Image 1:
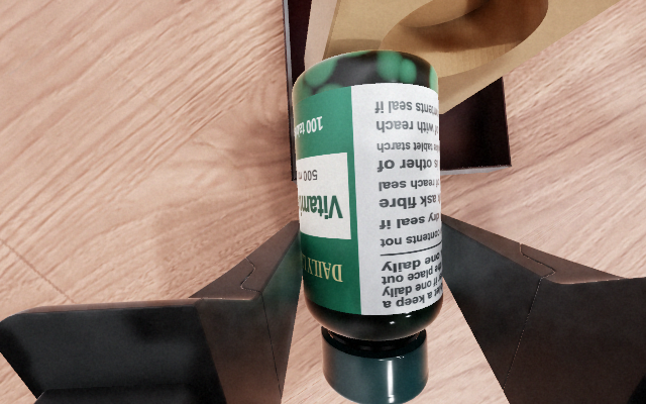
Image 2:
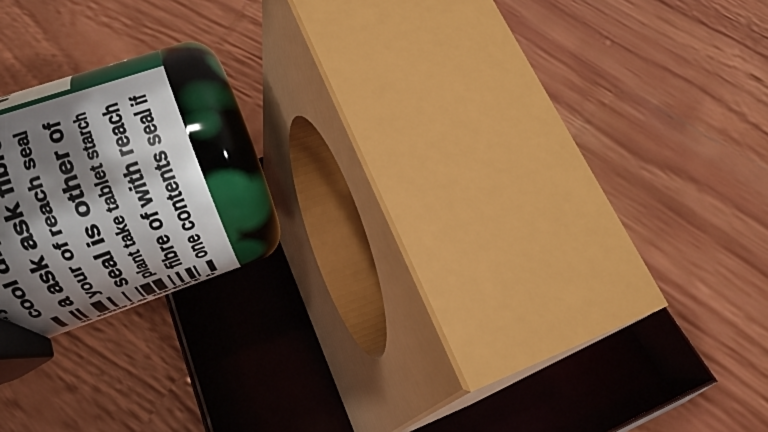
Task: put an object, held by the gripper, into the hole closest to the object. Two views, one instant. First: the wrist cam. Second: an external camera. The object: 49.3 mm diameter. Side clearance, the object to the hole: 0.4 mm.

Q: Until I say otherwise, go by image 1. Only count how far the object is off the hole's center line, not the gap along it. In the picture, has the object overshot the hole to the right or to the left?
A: It has overshot to the left.
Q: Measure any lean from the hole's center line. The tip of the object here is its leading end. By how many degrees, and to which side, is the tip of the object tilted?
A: 3° to the right
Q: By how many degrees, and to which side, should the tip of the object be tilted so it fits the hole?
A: 3° to the left
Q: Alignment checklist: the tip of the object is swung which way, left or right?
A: right
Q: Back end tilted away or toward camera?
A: away
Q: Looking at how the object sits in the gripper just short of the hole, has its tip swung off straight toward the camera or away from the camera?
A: Its tip has swung 5° toward the camera.
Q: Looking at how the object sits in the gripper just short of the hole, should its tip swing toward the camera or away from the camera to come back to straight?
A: Its tip should swing 5° away from the camera.
